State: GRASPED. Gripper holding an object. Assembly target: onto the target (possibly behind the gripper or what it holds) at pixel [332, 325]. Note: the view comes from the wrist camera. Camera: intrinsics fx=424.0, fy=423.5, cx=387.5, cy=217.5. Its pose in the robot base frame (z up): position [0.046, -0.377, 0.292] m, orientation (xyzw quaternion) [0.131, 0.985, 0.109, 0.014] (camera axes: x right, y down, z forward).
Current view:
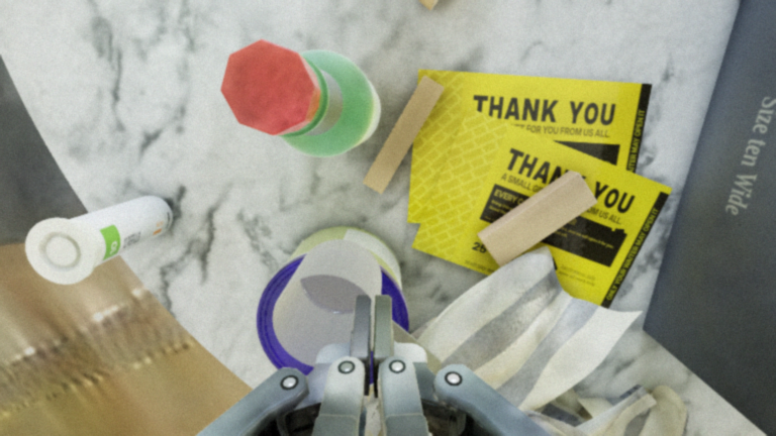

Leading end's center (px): (341,276)
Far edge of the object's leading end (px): (331,310)
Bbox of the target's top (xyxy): [256, 252, 408, 392]
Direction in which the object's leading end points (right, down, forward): [0.03, -0.29, 0.96]
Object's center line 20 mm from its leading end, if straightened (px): (336,290)
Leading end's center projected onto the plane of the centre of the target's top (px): (342,272)
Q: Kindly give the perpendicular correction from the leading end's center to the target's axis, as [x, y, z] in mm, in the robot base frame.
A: [14.3, 29.1, 0.0]
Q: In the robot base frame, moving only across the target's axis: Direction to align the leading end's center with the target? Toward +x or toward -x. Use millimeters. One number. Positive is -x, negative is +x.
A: -14
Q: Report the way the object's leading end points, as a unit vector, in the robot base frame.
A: [-0.05, -0.06, -1.00]
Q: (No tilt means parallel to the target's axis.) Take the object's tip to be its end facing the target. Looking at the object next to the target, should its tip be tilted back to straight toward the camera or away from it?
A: Its tip should be tilted back away from the camera.
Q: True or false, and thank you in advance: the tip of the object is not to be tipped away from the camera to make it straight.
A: False
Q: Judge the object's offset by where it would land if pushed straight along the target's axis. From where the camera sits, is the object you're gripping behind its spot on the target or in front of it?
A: In front
